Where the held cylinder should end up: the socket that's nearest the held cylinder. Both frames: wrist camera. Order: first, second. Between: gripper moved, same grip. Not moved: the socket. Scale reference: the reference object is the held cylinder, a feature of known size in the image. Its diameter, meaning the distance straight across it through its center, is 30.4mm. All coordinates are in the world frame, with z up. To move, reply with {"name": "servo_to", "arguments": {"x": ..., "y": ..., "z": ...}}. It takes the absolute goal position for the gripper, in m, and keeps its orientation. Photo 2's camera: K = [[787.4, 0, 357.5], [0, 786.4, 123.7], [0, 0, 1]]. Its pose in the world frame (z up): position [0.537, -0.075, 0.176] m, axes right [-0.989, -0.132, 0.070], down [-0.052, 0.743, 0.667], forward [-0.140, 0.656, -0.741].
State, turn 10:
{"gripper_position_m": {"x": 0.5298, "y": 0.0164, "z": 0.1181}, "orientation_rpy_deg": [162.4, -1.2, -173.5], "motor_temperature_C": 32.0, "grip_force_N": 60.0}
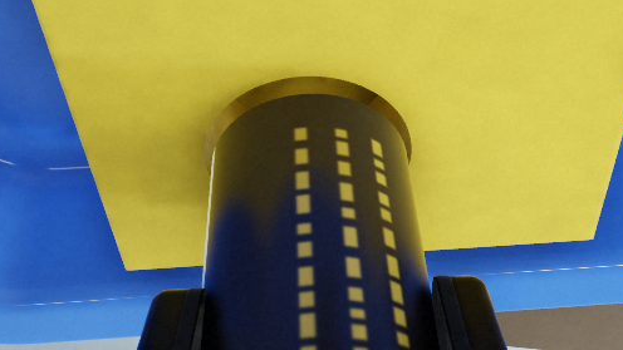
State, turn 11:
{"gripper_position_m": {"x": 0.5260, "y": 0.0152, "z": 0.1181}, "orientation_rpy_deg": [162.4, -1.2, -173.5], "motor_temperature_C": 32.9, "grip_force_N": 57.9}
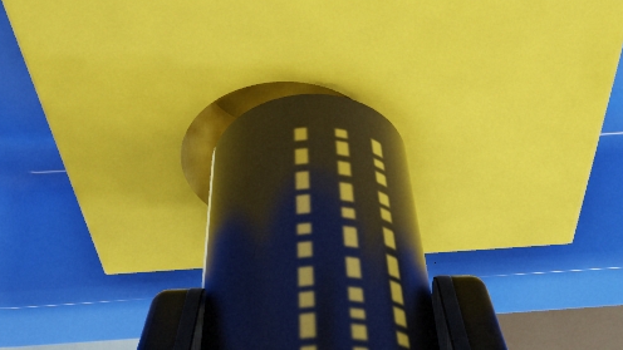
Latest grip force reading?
57.9 N
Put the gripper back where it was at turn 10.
{"name": "servo_to", "arguments": {"x": 0.5298, "y": 0.0164, "z": 0.1181}}
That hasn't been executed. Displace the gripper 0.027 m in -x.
{"name": "servo_to", "arguments": {"x": 0.4990, "y": 0.0152, "z": 0.1181}}
